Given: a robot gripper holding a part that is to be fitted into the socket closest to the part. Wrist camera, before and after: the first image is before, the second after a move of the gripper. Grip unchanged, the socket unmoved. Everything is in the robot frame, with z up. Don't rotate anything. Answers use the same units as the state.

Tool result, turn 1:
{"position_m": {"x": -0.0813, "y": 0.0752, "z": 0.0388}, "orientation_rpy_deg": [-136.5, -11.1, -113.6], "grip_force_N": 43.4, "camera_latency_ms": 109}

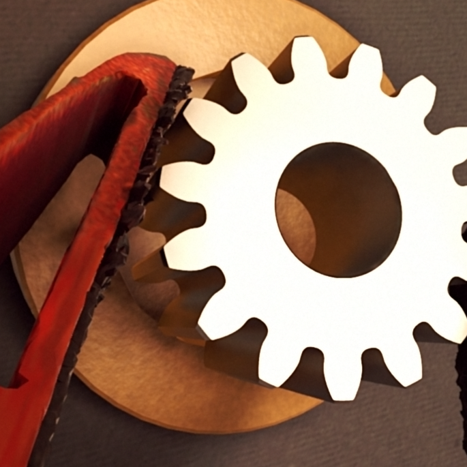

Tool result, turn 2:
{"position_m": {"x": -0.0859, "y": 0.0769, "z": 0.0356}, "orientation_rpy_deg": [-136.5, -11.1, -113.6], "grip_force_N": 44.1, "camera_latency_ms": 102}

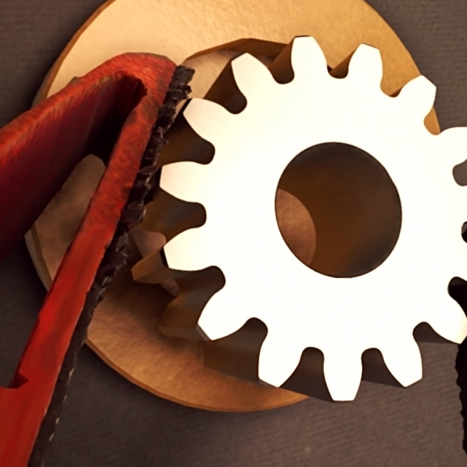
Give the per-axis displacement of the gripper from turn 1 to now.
{"x": -0.0046, "y": 0.0017, "z": -0.0032}

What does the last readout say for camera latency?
102 ms

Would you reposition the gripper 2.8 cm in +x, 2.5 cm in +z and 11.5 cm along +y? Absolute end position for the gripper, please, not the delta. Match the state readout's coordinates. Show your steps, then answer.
Now at {"x": -0.0859, "y": 0.0769, "z": 0.0356}
Move by {"x": 0.0280, "y": 0.1150, "z": 0.0250}
x: -0.0859 + 0.0280 = -0.0579
y: 0.0769 + 0.1150 = 0.1919
z: 0.0356 + 0.0250 = 0.0606
So: {"x": -0.0579, "y": 0.1919, "z": 0.0606}
